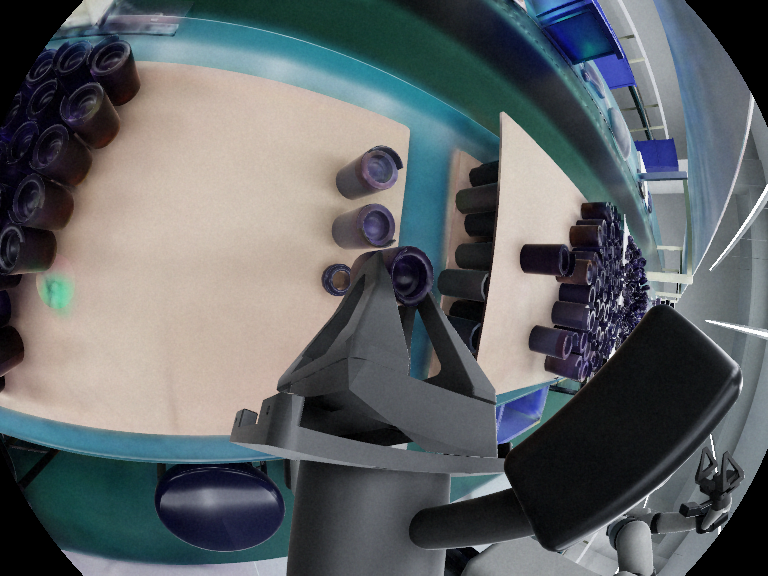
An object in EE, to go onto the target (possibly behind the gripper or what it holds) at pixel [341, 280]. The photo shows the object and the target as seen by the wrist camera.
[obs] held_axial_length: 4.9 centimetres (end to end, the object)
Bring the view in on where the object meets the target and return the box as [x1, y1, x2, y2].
[300, 210, 450, 360]
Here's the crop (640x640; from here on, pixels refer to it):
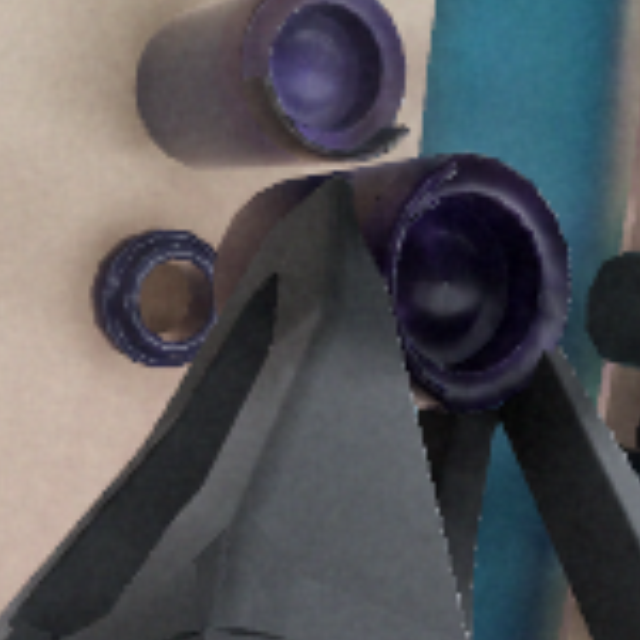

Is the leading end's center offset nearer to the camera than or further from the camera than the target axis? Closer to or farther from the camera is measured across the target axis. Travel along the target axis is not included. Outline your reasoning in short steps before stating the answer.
Leading end at x=308, y=281, target at x=177, y=300
Gap along the axis ≈ 41.1 mm
Pushed straight on, it lands at x=191, y=269
Its miss has a component of 9.5 px further from the camera
Scale that way ≈ 5.19 px/mm
Offset = 9.5 / 5.19 = 1.8 mm
So: Further

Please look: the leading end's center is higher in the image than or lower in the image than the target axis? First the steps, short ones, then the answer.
Leading end at x=308, y=281, target at x=177, y=300
Gap along the axis ≈ 41.1 mm
Pushed straight on, it lands at x=191, y=269
Its miss has a component of 33.0 px toward the top of the picture
Scale that way ≈ 5.72 px/mm
Offset = 33.0 / 5.72 = 5.8 mm
So: Higher

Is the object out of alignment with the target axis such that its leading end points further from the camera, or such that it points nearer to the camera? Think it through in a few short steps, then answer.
Leading end at x=308, y=281
30 mm back along its center line: x=413, y=282
If it were straight, that would be at x=427, y=294
The difference has a component of 15.7 px nearer to the camera
At about 6.53 px/mm, that's 15.7 / 6.53 = 2.4 mm
Its back end leans asin(2.4 / 30) = 5° that way, so its leading end points further from the camera
So: Further
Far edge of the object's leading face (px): x=398, y=294
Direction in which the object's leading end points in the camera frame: [-0.47, -0.04, 0.88]
